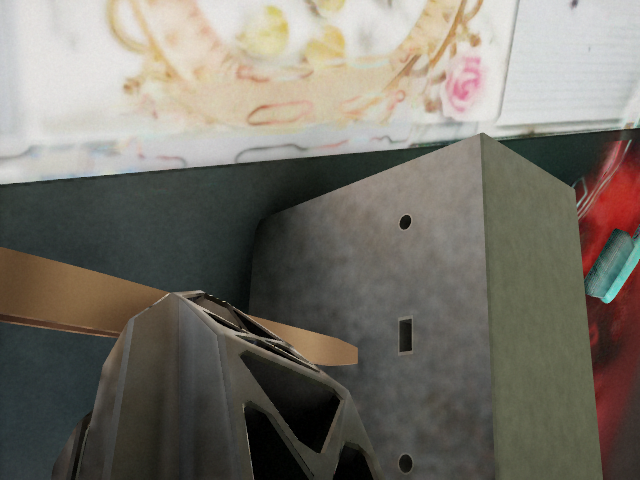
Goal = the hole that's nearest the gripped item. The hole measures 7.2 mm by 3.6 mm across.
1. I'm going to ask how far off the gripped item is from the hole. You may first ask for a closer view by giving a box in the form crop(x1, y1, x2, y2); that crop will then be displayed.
crop(280, 260, 430, 410)
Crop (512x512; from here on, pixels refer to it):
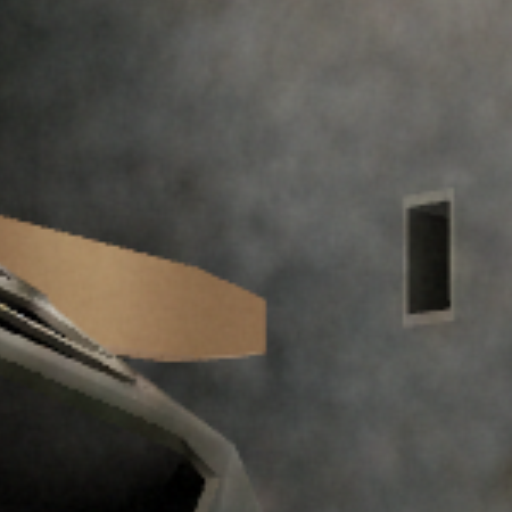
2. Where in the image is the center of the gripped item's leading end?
[250, 328]
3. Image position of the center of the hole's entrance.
[428, 257]
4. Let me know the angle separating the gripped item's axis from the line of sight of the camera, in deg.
46.5
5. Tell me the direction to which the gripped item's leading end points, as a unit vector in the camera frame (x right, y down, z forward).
[0.75, 0.25, 0.62]
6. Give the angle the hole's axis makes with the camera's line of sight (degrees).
41.6
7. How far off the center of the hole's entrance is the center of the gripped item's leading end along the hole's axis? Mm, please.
15.6 mm
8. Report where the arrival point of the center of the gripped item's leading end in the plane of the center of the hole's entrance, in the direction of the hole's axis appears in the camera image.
[420, 363]
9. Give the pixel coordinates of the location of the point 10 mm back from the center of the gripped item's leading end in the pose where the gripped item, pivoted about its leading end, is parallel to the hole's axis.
[128, 303]
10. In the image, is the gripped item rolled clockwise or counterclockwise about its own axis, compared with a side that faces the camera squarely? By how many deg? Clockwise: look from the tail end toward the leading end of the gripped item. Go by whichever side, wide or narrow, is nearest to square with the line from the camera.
14.9° counterclockwise
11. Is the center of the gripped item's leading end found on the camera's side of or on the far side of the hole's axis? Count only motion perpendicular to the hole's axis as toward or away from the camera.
camera's side
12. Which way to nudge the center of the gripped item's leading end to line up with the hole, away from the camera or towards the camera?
away
